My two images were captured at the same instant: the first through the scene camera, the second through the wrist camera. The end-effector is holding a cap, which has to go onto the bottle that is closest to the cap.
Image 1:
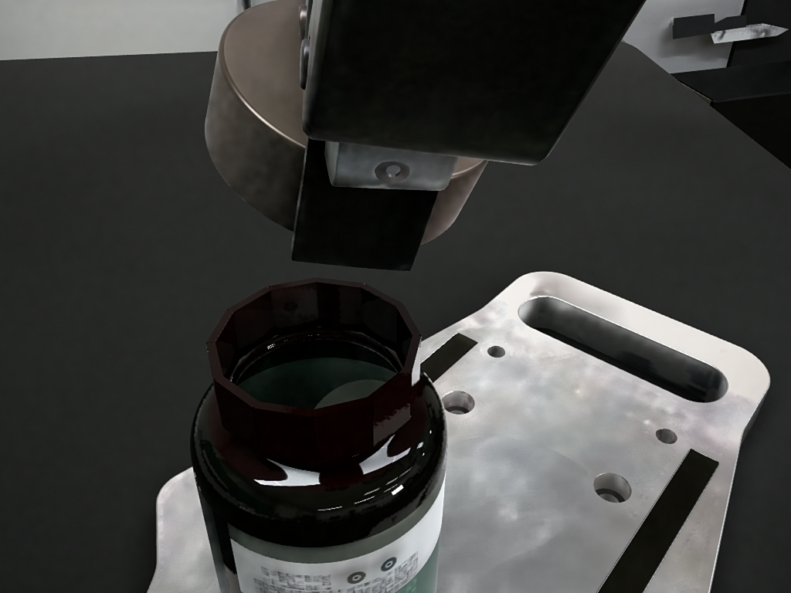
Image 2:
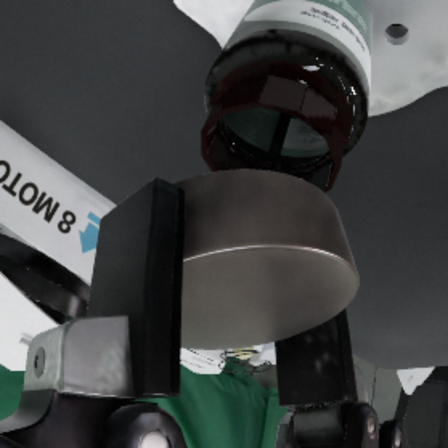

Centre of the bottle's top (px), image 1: x=314, y=338
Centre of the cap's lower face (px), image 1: x=340, y=153
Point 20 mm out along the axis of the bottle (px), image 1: x=309, y=266
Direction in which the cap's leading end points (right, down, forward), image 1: [-0.33, 0.63, 0.70]
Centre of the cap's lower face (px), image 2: x=232, y=245
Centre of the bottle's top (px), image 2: x=268, y=160
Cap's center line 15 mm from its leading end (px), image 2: x=239, y=300
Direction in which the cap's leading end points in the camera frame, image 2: [-0.18, -0.81, 0.56]
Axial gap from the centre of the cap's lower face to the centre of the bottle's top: 41.1 mm
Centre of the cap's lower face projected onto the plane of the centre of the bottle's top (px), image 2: x=268, y=133
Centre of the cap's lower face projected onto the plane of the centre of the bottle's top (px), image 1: x=345, y=311
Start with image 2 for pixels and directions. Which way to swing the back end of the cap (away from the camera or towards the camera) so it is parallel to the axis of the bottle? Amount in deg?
Away, 6°
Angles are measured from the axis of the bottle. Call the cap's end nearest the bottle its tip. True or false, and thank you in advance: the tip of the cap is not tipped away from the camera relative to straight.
False
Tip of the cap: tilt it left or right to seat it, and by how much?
Right by 21°
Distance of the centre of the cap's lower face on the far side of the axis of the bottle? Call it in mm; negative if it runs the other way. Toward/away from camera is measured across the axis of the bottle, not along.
-11.7
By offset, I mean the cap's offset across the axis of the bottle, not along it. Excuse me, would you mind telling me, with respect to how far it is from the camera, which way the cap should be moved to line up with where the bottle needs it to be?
Farther from the camera
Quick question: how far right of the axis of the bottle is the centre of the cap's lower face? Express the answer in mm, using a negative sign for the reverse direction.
-2.6
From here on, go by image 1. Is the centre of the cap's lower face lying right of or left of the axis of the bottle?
Right
